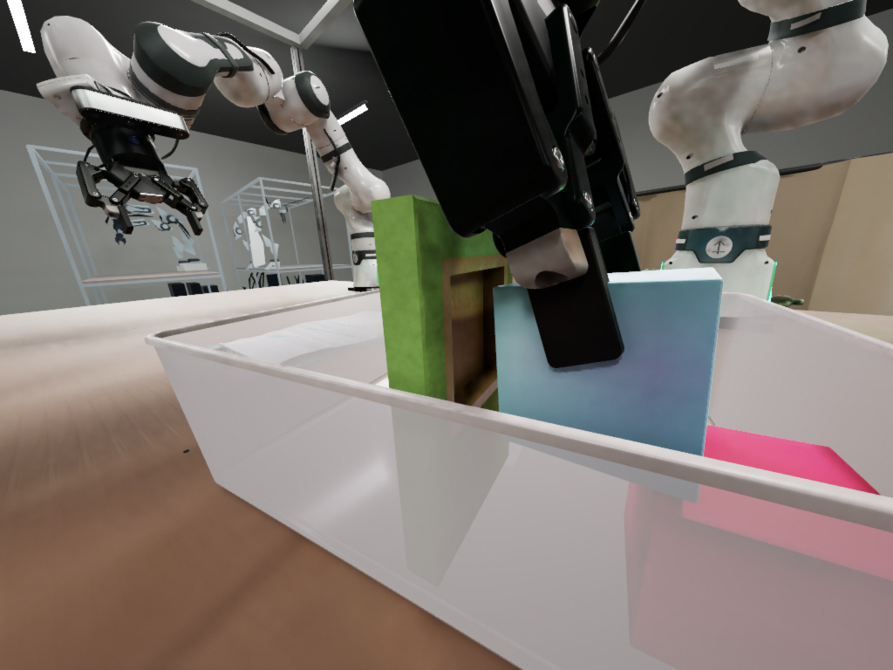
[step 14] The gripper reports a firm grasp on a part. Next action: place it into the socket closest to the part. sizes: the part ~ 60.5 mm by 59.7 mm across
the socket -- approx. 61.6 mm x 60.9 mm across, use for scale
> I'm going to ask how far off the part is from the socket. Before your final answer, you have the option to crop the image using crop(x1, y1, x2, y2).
crop(300, 140, 750, 590)
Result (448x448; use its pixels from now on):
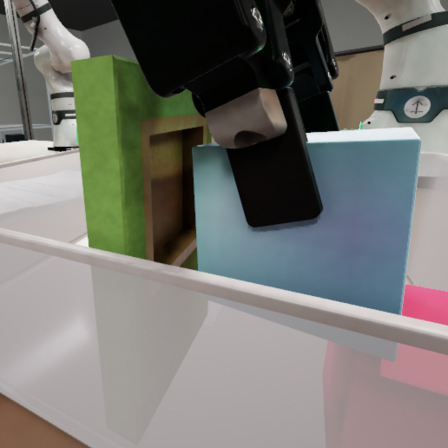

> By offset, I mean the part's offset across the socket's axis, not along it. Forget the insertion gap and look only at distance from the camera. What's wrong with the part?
Too far from the camera.

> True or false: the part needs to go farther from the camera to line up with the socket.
False

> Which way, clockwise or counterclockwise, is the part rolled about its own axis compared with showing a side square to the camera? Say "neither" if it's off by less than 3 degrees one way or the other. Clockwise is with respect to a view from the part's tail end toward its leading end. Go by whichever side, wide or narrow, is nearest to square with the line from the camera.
Counterclockwise
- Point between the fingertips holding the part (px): (311, 205)
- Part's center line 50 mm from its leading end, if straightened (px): (362, 223)

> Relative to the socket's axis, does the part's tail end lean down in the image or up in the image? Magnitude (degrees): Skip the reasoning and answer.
Up, 0.8 degrees
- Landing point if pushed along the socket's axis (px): (183, 201)
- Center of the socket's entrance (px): (181, 194)
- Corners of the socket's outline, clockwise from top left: (149, 135), (203, 125), (201, 231), (154, 282)
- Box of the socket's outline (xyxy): [149, 125, 203, 282]
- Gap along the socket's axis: 22.0 mm
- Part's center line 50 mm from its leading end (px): (364, 221)

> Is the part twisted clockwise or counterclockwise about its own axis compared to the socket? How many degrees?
Clockwise, 1.3 degrees

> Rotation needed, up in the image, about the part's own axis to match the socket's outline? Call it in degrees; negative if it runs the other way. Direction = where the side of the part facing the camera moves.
-1.3

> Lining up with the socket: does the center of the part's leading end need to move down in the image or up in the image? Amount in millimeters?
Up, 3.3 mm

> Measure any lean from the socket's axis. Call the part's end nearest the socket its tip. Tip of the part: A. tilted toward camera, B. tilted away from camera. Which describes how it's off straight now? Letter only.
B

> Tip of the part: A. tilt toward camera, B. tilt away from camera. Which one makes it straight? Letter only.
A
